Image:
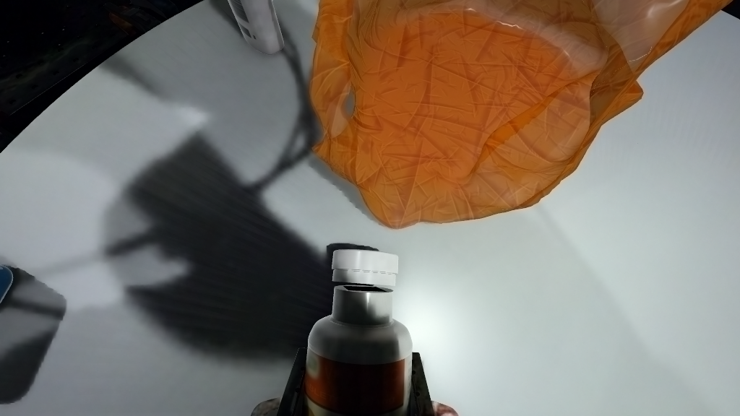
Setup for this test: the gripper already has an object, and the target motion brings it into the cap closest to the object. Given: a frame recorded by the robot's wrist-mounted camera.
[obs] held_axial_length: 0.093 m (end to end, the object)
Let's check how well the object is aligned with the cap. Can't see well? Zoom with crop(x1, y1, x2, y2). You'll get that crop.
crop(270, 226, 460, 416)
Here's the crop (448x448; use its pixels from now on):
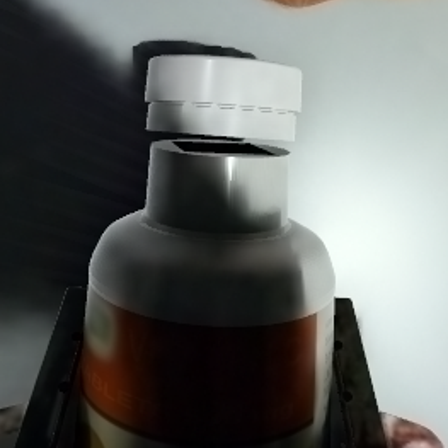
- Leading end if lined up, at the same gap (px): x=219, y=146
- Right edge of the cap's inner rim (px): x=291, y=140
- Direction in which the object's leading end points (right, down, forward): [0.06, -0.98, 0.20]
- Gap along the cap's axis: 2.7 mm
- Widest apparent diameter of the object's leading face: 139 px
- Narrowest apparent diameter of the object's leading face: 16 px
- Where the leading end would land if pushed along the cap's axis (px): x=221, y=135
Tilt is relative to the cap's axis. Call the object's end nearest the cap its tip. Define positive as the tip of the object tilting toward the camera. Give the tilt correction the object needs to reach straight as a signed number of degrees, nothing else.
-5
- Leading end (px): x=220, y=147
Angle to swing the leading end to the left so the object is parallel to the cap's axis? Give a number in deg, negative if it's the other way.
-1
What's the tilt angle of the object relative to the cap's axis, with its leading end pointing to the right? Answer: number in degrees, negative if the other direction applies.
-1
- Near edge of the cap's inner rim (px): x=220, y=135
